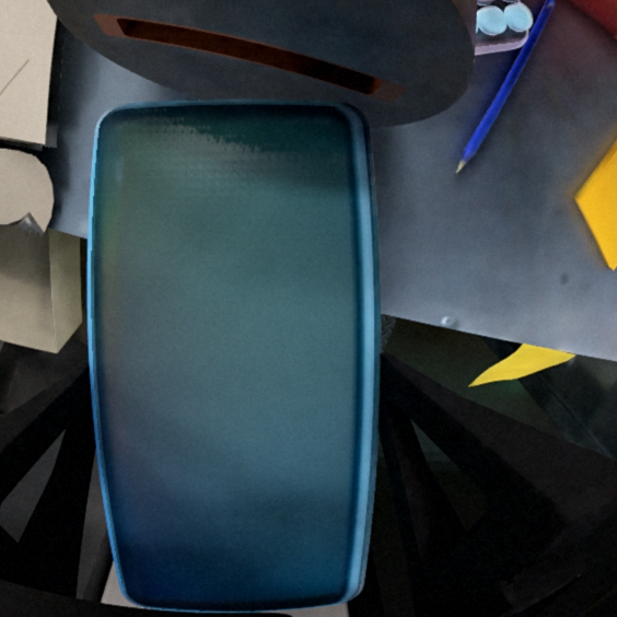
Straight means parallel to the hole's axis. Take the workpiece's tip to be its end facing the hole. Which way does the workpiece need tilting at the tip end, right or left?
Right
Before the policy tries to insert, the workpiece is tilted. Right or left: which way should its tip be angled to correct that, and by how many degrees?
Right, 14.1 degrees
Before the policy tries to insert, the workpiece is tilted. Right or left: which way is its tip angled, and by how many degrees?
Left, 14.1 degrees
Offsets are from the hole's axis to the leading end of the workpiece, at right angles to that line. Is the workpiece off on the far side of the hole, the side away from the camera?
Yes
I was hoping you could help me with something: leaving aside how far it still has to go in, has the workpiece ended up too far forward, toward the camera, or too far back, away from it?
back
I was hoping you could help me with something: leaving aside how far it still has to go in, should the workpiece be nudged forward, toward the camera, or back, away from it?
forward
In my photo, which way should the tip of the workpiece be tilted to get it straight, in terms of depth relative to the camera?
Toward the camera
